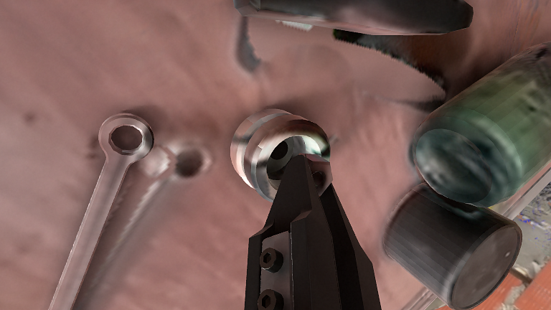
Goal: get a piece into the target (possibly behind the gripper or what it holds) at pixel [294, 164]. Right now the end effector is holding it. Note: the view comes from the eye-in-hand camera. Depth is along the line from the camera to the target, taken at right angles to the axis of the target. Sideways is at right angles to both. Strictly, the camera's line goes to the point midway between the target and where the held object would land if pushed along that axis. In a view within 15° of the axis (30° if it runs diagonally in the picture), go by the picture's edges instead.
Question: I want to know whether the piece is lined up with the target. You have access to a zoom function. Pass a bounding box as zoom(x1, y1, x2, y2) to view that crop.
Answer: zoom(210, 100, 320, 210)
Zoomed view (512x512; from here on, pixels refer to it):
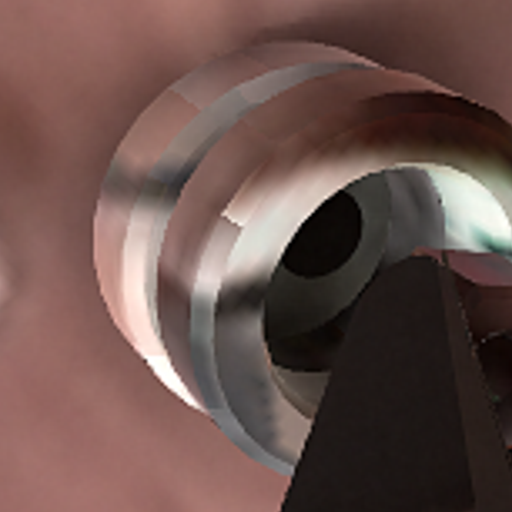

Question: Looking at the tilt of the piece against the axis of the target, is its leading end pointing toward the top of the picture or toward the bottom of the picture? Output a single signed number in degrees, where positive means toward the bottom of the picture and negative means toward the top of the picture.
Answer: 1.0

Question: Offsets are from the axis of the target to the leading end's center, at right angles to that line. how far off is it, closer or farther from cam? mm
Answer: closer, 2 mm

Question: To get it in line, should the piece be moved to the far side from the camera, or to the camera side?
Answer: To the far side from the camera, 2 mm.

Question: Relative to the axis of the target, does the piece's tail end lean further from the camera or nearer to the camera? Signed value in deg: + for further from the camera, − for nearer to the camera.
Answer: 0.3

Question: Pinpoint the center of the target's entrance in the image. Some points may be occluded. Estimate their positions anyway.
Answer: (394, 302)

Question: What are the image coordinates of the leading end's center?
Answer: (431, 324)

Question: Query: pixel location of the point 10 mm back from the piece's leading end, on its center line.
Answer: (500, 373)

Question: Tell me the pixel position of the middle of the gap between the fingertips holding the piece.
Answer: (471, 292)

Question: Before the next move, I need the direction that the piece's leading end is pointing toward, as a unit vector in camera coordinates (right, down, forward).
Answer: [-0.45, -0.34, 0.83]

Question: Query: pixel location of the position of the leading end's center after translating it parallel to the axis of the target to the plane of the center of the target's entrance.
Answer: (383, 288)

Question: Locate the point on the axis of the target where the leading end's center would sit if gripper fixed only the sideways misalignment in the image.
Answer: (443, 339)

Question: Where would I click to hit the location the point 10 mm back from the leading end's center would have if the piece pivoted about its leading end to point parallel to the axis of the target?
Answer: (498, 375)
